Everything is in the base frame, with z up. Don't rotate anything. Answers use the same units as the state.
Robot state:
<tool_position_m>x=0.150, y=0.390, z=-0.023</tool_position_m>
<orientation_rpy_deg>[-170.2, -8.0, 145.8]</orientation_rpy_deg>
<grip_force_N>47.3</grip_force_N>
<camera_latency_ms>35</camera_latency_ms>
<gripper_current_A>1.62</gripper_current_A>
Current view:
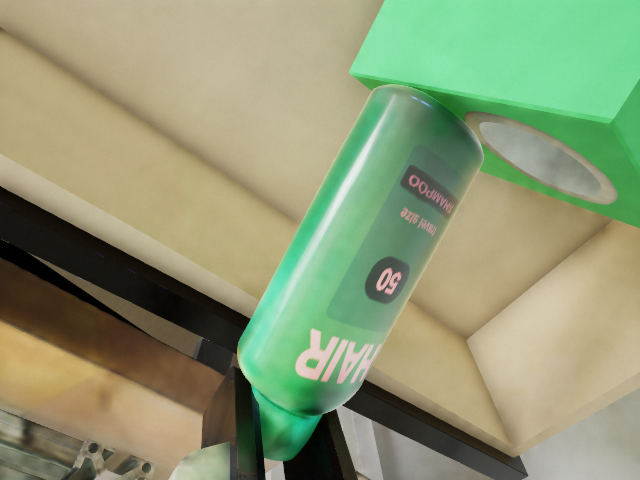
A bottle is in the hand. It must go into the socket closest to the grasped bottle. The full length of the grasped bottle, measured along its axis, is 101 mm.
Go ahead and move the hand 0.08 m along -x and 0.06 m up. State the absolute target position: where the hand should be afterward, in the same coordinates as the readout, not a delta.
x=0.070, y=0.390, z=0.037

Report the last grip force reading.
47.3 N
